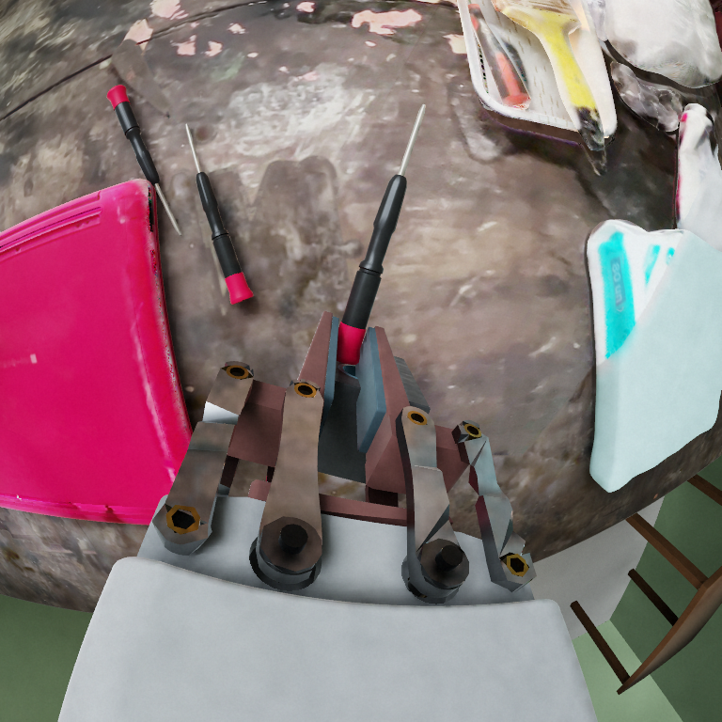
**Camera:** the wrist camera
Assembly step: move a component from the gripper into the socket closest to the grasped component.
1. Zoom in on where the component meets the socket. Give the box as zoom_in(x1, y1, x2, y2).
zoom_in(270, 280, 430, 440)
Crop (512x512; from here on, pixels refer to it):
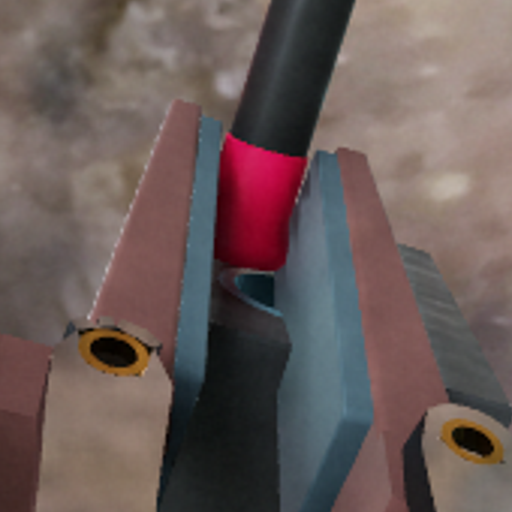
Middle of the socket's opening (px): (301, 299)
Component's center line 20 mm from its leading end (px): (277, 115)

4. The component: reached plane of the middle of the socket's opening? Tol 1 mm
No
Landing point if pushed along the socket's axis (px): (227, 277)
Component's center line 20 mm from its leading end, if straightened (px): (275, 115)
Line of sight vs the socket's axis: 76°
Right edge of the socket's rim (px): (368, 319)
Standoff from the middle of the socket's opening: 4 mm
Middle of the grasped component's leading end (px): (234, 253)
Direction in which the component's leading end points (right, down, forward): [-0.29, 0.93, 0.23]
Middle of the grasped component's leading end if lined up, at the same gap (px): (309, 274)

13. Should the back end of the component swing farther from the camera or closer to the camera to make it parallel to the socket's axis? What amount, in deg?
1° farther

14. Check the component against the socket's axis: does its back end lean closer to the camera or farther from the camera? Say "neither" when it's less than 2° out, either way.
neither

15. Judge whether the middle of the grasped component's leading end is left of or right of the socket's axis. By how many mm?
11 mm left
